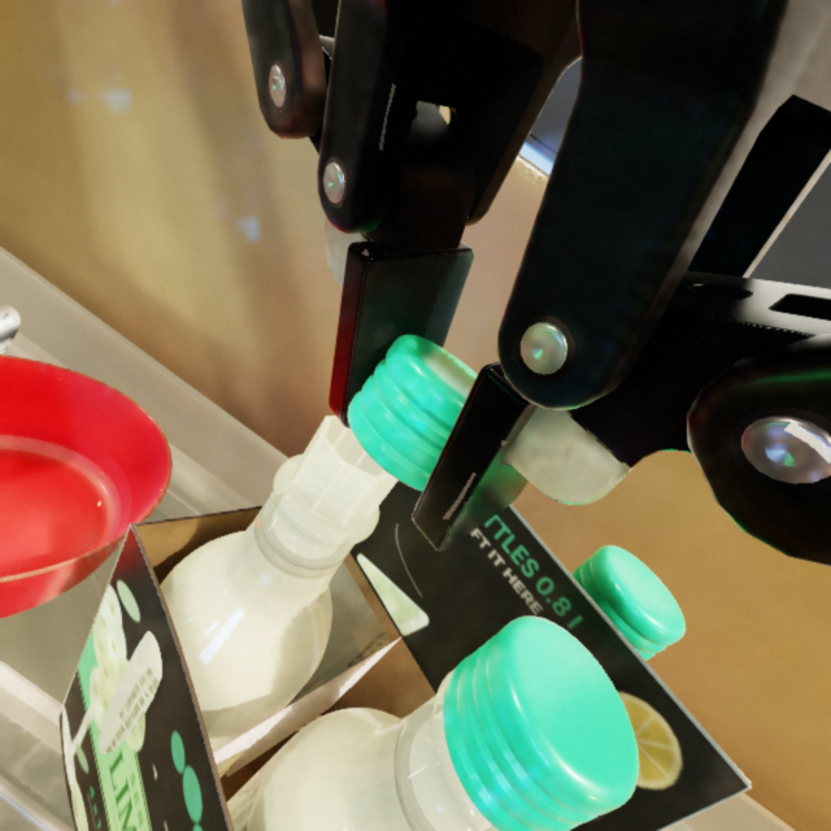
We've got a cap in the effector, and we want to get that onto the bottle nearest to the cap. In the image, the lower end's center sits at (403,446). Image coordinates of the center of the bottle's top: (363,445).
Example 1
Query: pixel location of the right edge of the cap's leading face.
(456,487)
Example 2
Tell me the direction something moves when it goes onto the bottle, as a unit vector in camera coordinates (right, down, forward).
[-0.53, 0.74, 0.42]
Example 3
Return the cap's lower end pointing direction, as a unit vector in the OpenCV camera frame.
[-0.58, 0.74, 0.34]
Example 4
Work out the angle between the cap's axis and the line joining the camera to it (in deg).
66°
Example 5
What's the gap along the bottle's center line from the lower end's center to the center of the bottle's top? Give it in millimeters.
8.6 mm
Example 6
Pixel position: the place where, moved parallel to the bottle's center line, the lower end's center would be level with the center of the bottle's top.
(380,476)
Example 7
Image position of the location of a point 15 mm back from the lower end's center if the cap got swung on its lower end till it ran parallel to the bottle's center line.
(447,385)
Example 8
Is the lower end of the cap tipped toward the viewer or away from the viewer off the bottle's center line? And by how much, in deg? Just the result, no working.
Toward, 5°
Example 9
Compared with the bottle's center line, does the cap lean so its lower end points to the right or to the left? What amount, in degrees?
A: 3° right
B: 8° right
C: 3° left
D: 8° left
C
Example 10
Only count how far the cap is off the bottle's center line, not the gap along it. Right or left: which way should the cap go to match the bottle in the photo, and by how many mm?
Left, 6.5 mm
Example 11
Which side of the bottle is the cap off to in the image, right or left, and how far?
Right, 6.5 mm
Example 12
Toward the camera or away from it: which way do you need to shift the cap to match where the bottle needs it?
Away
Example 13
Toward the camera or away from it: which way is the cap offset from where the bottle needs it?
Toward
